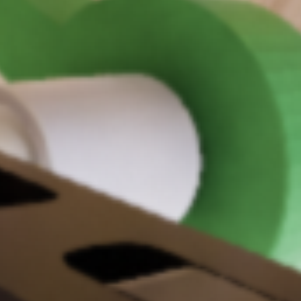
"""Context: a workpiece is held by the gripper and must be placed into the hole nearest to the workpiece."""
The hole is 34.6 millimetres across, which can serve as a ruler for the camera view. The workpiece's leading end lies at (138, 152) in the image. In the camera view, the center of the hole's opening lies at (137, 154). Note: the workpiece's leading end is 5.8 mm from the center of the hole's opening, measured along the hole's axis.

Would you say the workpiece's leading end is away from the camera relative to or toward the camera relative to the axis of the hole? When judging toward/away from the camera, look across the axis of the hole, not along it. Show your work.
Leading end at (138, 152), hole at (137, 154)
Gap along the axis ≈ 5.8 mm
Pushed straight in, it lands at (153, 150)
Its miss has a component of 16.6 px toward the camera
Scale that way ≈ 3.63 px/mm
Offset = 16.6 / 3.63 = 4.6 mm
Final answer: toward
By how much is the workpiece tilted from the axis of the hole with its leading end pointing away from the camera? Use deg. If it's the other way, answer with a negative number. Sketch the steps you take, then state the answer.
Leading end at (138, 152)
20 mm back along its center line: (76, 163)
If it were straight, that would be at (82, 161)
The difference has a component of 6.9 px away from the camera
At about 3.83 px/mm, that's 6.9 / 3.83 = 1.8 mm
Its tail end leans asin(1.8 / 20) = 5° that way, so its leading end points toward the camera
Final answer: -5
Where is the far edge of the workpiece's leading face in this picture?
(83, 160)
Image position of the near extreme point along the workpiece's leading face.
(199, 142)
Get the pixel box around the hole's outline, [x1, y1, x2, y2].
[77, 77, 203, 235]
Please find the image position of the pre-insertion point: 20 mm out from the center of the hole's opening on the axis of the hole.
(83, 163)
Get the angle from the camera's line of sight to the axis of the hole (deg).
35
